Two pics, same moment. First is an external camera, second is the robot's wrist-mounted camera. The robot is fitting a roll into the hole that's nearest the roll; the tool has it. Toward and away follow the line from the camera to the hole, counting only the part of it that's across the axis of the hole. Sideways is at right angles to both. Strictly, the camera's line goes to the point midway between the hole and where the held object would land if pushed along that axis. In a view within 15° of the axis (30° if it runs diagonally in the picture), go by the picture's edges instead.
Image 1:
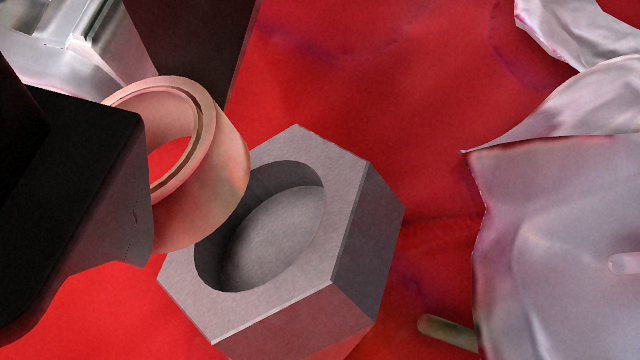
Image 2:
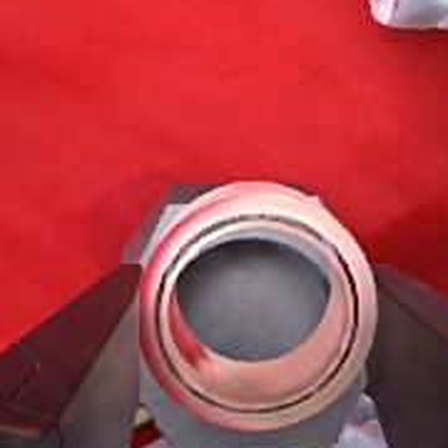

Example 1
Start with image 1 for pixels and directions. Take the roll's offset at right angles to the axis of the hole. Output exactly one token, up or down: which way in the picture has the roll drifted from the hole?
down
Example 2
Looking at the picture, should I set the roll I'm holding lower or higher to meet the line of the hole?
higher
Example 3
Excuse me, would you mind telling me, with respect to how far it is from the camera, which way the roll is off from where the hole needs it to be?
Too far from the camera
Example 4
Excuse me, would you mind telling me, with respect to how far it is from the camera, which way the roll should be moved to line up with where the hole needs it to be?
Nearer the camera
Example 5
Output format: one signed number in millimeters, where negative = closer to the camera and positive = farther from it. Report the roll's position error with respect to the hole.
7.5
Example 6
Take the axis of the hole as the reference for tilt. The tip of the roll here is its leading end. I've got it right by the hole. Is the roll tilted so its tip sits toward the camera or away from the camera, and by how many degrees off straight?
Tip away from the camera, 13.4°
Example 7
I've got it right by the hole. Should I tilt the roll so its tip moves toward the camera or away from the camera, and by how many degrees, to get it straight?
Tip toward the camera, 13.4°
